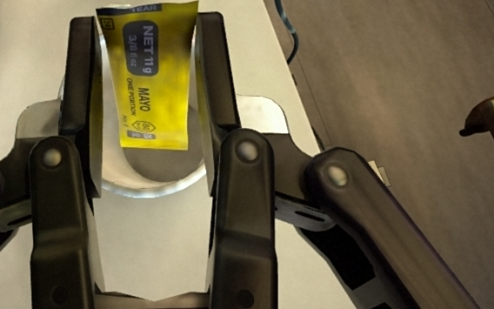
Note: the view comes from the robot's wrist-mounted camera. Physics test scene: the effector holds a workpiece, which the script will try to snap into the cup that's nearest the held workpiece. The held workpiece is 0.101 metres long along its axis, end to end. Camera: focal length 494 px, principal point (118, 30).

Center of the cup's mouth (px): (142, 102)
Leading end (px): (153, 147)
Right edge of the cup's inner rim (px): (227, 98)
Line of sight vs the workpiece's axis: 24 degrees
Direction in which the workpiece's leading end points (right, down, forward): [0.08, 0.60, 0.80]
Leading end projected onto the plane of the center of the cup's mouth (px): (158, 153)

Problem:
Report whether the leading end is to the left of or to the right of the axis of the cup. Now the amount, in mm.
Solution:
Right, 7.1 mm

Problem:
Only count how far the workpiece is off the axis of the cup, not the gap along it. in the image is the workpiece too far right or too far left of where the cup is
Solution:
too far right

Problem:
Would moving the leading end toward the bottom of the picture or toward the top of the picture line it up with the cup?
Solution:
Up

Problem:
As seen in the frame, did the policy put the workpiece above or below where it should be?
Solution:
Below

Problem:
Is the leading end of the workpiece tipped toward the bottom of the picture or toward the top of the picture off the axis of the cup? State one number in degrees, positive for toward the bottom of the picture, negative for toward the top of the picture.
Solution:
+15

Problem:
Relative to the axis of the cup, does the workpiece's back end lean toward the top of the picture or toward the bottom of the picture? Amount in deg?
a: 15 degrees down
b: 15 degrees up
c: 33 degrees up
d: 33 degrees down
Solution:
b

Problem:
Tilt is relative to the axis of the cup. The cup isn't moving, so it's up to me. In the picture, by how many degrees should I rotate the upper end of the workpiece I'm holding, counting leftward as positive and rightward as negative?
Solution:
6°

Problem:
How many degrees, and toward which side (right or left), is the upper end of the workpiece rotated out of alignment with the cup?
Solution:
6° to the right
